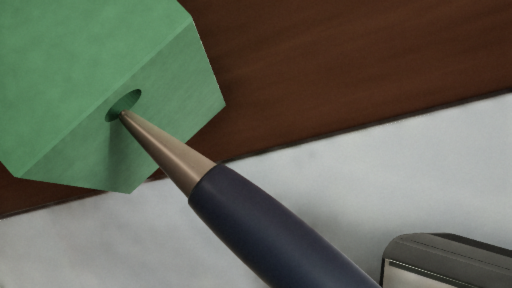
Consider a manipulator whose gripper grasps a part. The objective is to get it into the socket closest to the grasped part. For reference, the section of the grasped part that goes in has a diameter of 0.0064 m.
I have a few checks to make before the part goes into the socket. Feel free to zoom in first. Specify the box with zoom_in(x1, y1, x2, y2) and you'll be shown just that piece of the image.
zoom_in(60, 38, 310, 288)
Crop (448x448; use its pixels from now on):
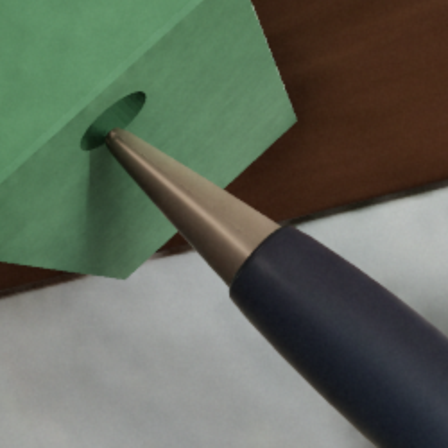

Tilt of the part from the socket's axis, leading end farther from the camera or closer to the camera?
farther

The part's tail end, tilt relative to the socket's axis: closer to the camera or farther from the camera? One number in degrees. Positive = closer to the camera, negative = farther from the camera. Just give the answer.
2

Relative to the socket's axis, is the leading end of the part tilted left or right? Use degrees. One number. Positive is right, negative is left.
-6

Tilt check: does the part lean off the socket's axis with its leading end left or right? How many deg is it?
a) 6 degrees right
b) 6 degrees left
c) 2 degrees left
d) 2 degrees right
b

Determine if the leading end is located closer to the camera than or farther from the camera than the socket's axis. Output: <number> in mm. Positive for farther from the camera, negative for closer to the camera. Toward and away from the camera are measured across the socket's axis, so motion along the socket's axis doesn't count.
-1
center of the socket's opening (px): (113, 121)
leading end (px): (109, 132)
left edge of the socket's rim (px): (81, 149)
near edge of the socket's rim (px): (104, 111)
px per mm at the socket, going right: 11.7
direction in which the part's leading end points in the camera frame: [-0.76, -0.64, 0.13]
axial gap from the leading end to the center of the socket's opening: 1 mm
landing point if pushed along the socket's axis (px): (101, 125)
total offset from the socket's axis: 2 mm
